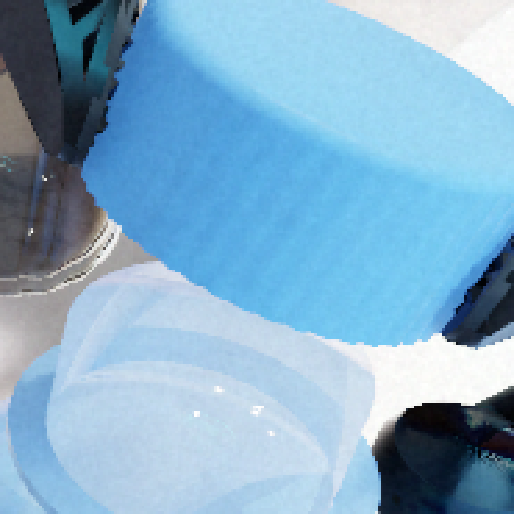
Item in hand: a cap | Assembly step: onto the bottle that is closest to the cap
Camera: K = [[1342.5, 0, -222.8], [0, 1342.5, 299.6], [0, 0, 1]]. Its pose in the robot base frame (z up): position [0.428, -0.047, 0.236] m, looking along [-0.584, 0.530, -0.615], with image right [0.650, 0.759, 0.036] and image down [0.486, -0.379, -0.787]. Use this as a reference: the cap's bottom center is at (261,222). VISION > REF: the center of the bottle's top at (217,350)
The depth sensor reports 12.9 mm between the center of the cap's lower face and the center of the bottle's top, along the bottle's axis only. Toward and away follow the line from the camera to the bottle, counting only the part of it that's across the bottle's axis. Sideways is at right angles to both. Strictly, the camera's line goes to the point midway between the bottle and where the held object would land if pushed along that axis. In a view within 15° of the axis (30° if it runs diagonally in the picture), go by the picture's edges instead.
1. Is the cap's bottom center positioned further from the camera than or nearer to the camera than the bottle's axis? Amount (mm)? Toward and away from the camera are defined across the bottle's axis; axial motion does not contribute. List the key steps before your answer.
Bottom at (261,222), bottle at (217,350)
Gap along the axis ≈ 12.9 mm
Pushed straight on, it lands at (221,349)
Its miss has a component of 2.6 px further from the camera
Scale that way ≈ 7.2 px/mm
Offset = 2.6 / 7.2 = 0.4 mm
=> Further, 0.4 mm
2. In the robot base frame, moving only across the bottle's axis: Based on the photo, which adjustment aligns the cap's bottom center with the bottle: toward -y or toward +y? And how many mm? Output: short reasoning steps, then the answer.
Move to the right ≈ -0.3 mm, along [0.91, 0.42, 0.00]
Move further from the camera ≈ -0.4 mm, along [-0.42, 0.91, 0.00]
y: -0.3 × 0.42 + -0.4 × 0.91 = -0.5 mm
=> -y, 0.5 mm
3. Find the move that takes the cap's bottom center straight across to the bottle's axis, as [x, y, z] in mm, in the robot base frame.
[-0.1, -0.4, 0.0]
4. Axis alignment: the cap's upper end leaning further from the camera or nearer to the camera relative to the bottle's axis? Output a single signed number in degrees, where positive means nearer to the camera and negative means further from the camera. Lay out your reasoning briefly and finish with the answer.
If it were straight, the cap would be seen about 58° from end-on
It's seen about 67° from end-on
Its upper end leans 67 - 58 = 9° further from the camera, so its bottom points nearer to the camera
=> -9
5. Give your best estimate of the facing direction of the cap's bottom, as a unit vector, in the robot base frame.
[-0.12, -0.21, -0.97]
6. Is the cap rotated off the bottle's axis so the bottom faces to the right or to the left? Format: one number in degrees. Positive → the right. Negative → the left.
-11
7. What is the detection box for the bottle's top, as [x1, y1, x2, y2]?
[65, 261, 377, 457]
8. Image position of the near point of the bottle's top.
(188,446)
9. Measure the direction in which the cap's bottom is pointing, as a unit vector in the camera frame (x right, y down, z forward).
[-0.27, 0.79, 0.56]
